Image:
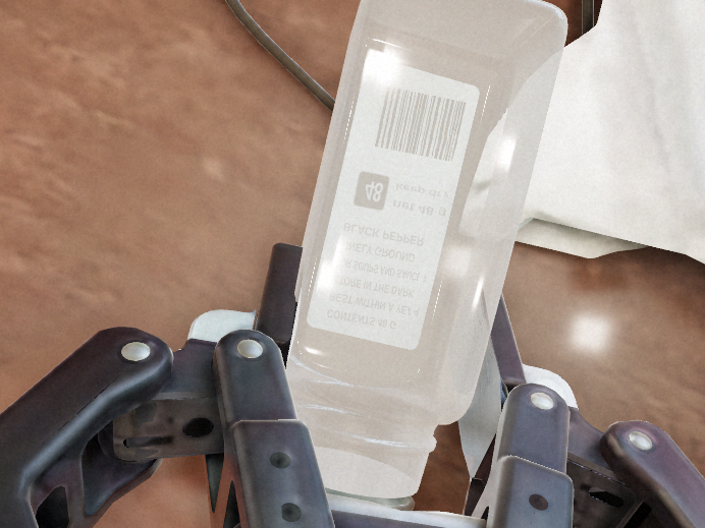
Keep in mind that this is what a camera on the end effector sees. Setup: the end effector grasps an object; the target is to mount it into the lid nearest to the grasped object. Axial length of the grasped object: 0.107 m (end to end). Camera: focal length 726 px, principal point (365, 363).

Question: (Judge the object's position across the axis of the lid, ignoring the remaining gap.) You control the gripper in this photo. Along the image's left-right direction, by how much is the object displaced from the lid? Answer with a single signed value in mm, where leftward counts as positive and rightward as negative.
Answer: -4.8 mm
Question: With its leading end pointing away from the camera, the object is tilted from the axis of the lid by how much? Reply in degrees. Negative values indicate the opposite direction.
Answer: 6
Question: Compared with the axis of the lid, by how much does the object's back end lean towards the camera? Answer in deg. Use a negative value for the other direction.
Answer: 6
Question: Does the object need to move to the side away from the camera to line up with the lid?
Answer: No
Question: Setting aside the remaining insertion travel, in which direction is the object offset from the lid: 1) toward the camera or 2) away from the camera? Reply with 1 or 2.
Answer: 2
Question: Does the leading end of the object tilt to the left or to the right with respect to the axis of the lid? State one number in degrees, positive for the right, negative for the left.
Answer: 0
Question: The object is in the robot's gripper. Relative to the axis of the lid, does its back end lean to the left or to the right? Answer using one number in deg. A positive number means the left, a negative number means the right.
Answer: 0
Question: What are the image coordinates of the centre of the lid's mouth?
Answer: (320, 478)
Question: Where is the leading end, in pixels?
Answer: (343, 470)
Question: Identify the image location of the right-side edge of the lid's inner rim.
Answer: (409, 500)
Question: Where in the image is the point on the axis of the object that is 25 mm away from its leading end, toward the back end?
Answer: (368, 368)
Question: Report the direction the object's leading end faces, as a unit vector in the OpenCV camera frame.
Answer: [-0.23, 0.97, 0.09]
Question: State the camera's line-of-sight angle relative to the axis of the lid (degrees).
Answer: 81
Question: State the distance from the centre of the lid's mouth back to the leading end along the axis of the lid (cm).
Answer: 0.25
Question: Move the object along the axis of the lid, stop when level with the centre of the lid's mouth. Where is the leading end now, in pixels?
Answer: (341, 481)
